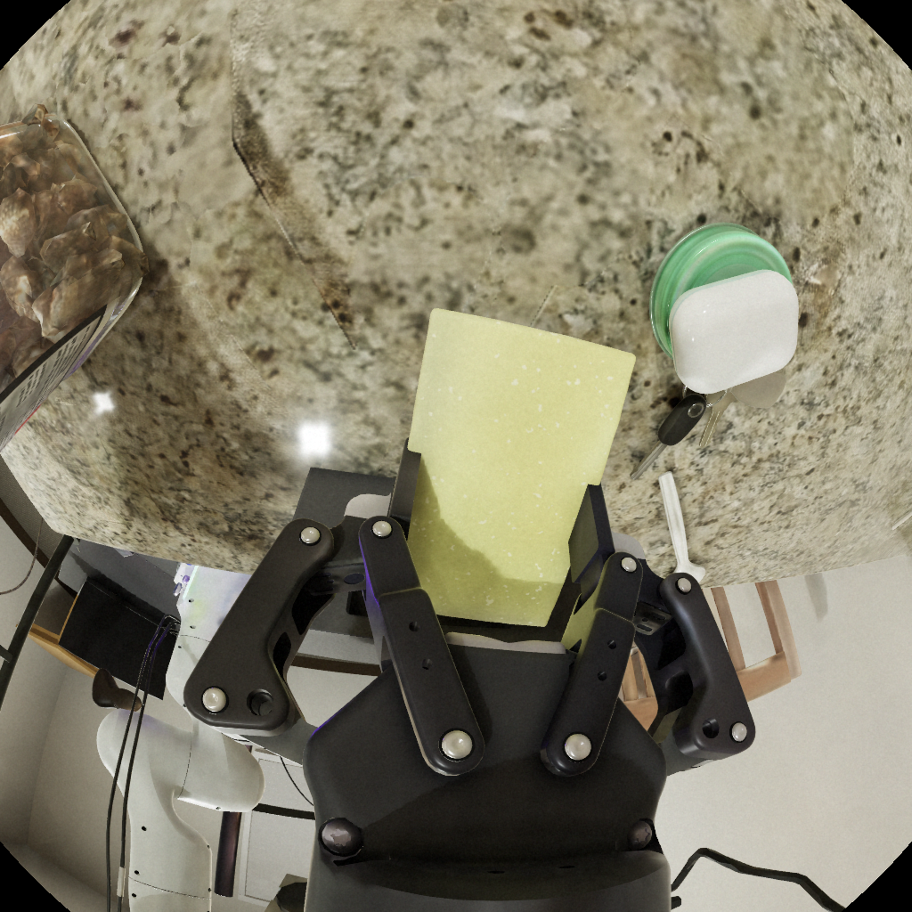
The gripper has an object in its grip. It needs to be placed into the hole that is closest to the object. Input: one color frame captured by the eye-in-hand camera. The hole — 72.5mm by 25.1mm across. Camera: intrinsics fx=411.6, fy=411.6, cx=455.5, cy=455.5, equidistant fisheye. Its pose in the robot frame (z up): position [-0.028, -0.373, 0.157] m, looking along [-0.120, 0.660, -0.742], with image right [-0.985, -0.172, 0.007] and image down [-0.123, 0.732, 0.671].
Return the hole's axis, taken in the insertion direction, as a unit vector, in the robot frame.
[0.00, 1.00, 0.00]

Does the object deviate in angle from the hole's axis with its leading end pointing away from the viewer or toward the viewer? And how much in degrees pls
22° toward

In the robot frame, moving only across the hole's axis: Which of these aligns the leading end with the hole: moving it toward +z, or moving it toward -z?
-z

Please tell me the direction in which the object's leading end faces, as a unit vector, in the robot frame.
[0.03, 0.93, 0.38]

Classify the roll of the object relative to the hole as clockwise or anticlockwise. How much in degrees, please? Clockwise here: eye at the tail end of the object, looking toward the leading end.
4° clockwise

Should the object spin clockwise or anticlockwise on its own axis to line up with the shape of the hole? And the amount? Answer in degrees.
4° anticlockwise

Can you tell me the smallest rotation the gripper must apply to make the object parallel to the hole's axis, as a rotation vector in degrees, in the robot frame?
[-22, 0, 2]

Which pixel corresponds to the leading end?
(466, 605)

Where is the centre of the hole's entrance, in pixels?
(432, 598)

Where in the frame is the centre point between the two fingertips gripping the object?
(499, 465)

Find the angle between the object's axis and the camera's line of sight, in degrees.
51

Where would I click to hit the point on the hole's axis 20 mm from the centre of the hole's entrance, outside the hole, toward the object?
(438, 575)

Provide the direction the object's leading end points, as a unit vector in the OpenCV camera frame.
[-0.19, 0.93, 0.33]

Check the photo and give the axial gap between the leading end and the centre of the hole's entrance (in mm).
4.1

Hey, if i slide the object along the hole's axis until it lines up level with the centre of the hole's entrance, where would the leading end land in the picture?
(464, 609)

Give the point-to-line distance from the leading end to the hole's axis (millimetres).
15.1
